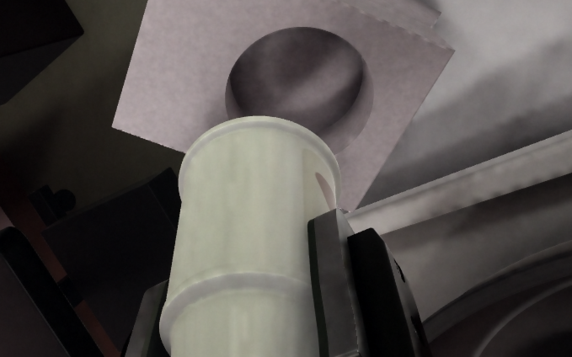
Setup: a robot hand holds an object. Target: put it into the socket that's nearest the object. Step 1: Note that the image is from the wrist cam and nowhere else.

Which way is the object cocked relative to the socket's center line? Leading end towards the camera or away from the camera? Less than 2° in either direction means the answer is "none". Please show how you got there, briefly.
If it were straight, the object would be seen about 33° from end-on
It's seen about 37° from end-on
Its rear end leans 37 - 33 = 4° away from the camera, so its leading end points towards the camera
So: towards
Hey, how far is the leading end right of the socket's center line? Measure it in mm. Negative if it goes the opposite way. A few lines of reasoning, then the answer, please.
Leading end at (259, 185), socket at (298, 100)
Gap along the axis ≈ 28.0 mm
Pushed straight in, it lands at (261, 140)
Its miss has a component of 38.9 px left
Scale that way ≈ 3.02 px/mm
Offset = 38.9 / 3.02 = 12.9 mm
So: -12.9
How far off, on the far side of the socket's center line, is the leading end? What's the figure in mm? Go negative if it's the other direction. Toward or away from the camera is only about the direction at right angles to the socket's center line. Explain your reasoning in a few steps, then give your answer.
Leading end at (259, 185), socket at (298, 100)
Gap along the axis ≈ 28.0 mm
Pushed straight in, it lands at (261, 140)
Its miss has a component of 37.9 px away from the camera
Scale that way ≈ 2.72 px/mm
Offset = 37.9 / 2.72 = 13.9 mm
So: 13.9
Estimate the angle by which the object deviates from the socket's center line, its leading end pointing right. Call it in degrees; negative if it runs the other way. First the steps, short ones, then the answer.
Leading end at (259, 185)
50 mm back along its center line: (254, 333)
If it were straight, that would be at (254, 321)
The difference has a component of 1.9 px left
At about 4.92 px/mm, that's 1.9 / 4.92 = 0.4 mm
Its rear end leans asin(0.4 / 50) = 0° that way
So: 0
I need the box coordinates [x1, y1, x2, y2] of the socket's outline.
[225, 27, 373, 163]
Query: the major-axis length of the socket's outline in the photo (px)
149
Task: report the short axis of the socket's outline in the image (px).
136
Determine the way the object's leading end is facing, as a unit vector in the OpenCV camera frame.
[0.04, -0.56, 0.83]
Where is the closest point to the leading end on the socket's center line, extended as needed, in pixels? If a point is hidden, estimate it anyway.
(303, 141)
